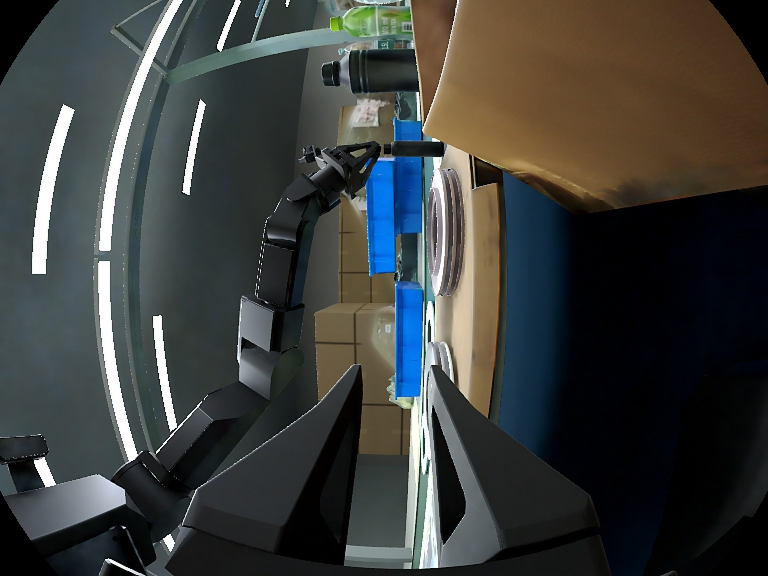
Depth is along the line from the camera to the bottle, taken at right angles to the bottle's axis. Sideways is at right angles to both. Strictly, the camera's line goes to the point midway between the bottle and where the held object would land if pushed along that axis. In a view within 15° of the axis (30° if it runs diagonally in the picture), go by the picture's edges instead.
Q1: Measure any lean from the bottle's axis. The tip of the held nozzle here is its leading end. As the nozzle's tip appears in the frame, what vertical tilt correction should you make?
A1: Tip tilted up
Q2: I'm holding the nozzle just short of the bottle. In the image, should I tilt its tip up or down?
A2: Up
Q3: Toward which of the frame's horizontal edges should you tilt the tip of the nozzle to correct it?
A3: Toward the top edge
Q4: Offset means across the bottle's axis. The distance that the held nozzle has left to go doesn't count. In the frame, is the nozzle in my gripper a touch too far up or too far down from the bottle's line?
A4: down
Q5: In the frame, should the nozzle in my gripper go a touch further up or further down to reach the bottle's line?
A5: up
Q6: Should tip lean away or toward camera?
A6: away
